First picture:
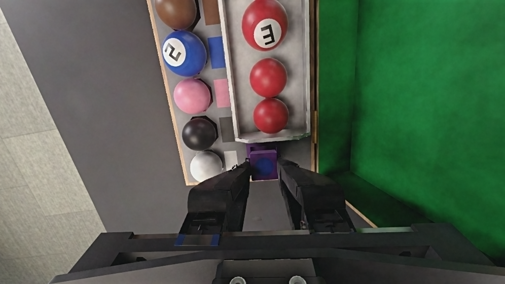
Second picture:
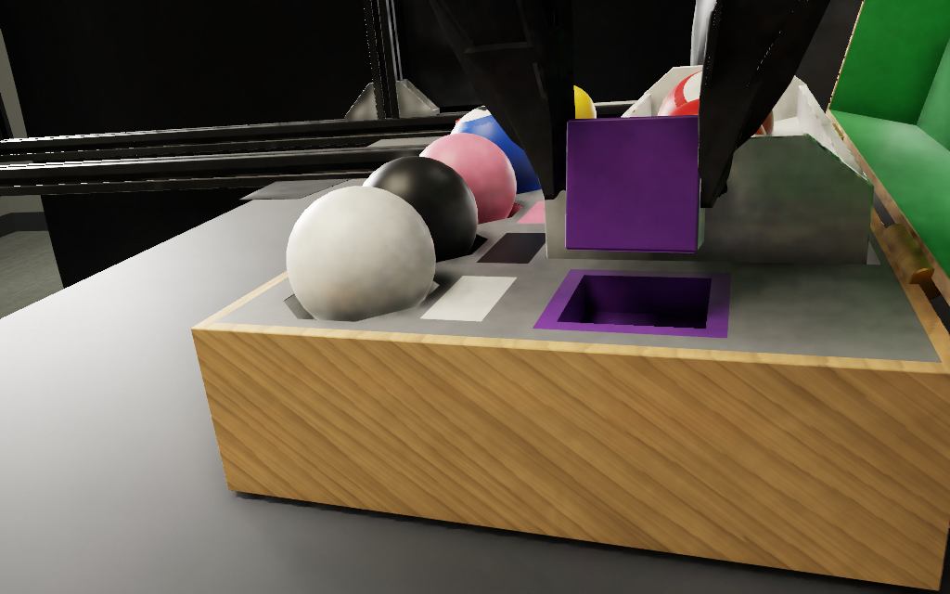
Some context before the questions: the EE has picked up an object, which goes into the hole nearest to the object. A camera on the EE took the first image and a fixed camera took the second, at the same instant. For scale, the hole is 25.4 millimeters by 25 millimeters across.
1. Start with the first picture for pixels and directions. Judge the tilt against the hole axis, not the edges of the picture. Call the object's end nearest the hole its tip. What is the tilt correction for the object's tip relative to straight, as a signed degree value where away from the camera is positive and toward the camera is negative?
-13°
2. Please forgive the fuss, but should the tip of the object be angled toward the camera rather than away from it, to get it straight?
Yes
